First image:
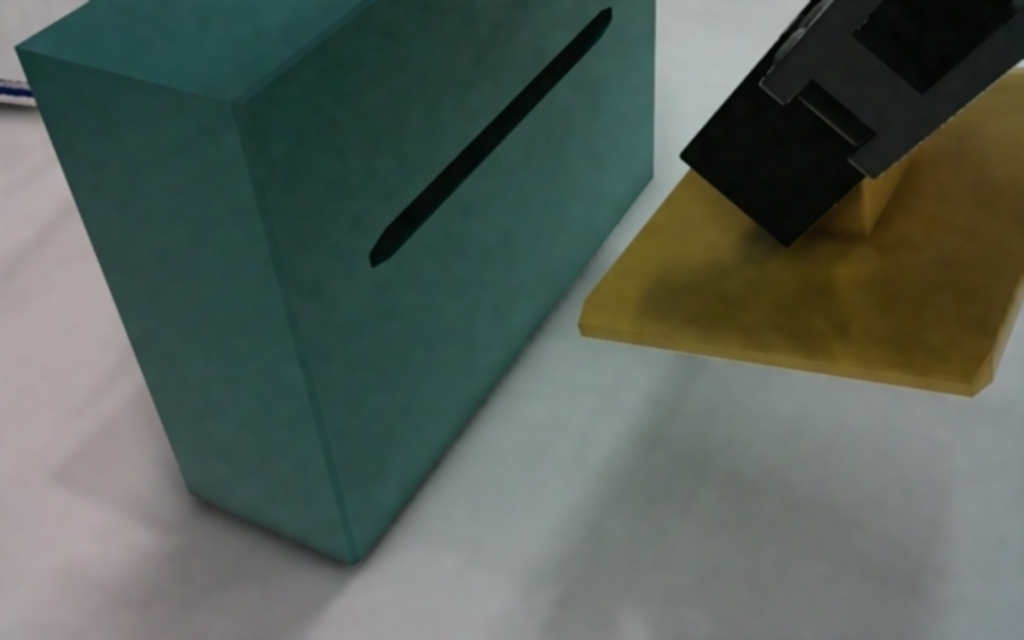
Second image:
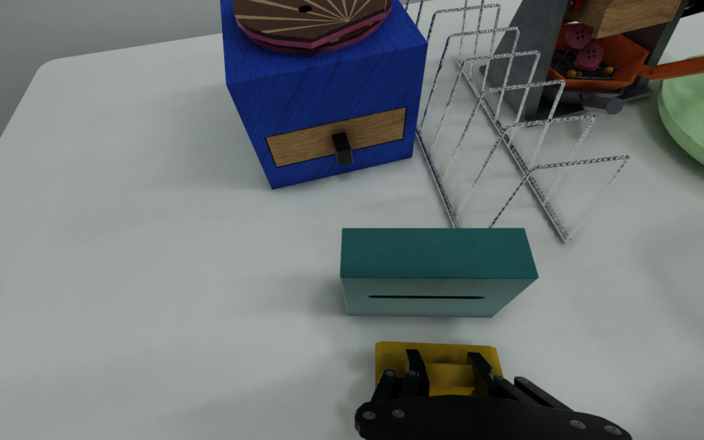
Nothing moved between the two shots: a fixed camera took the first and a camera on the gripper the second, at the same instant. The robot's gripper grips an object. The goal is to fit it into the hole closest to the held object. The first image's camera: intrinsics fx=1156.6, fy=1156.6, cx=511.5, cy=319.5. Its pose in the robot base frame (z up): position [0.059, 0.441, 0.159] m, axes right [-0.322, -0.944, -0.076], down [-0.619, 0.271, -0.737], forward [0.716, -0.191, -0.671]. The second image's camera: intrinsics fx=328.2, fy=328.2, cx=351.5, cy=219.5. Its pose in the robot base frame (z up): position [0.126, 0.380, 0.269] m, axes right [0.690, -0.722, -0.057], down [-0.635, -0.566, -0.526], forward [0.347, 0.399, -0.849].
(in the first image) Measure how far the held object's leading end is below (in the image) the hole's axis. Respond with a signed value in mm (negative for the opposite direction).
3
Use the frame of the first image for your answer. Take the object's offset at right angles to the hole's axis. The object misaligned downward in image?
Yes
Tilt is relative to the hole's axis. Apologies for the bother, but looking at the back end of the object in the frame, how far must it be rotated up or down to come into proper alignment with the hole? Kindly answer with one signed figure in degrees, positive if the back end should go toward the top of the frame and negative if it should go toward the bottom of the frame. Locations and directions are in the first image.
-9°
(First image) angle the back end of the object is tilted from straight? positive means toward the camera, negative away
+8°
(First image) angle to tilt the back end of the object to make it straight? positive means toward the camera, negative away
-8°
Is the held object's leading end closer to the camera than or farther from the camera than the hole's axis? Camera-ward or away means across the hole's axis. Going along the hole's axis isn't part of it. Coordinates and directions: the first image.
Farther
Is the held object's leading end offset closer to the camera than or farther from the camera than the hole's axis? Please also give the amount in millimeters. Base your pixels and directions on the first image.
6 mm farther
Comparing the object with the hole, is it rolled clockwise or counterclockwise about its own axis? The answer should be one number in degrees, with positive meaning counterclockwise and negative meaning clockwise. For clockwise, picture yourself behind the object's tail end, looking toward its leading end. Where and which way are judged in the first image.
-1
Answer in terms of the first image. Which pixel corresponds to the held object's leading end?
[688, 182]
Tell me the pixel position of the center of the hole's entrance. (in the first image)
[507, 120]
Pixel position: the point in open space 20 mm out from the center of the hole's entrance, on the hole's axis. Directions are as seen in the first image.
[632, 150]
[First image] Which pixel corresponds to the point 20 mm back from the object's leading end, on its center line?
[826, 192]
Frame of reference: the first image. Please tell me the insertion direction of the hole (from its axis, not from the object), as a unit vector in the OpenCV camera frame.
[-0.87, -0.28, 0.40]
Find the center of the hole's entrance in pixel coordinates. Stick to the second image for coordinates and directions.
[425, 297]
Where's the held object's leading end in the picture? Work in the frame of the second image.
[434, 344]
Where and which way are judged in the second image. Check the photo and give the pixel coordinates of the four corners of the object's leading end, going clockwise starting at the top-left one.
[375, 340], [496, 345], [494, 348], [375, 343]
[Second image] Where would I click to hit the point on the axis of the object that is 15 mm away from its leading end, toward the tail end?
[438, 370]
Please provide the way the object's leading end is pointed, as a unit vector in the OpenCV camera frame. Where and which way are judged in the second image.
[0.05, -0.72, 0.69]
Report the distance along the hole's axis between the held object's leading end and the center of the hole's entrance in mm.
27 mm
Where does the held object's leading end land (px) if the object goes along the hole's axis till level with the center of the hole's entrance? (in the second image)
[430, 300]
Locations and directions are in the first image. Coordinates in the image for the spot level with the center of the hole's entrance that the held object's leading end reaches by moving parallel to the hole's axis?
[521, 141]
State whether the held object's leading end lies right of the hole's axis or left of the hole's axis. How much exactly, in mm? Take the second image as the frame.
3 mm right
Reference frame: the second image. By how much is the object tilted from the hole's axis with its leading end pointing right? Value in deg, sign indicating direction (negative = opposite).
-1
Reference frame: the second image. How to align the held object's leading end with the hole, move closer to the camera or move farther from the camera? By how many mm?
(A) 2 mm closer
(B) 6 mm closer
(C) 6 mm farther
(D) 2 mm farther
B
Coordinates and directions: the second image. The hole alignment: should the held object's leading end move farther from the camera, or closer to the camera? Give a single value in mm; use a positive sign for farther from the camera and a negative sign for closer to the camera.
-6
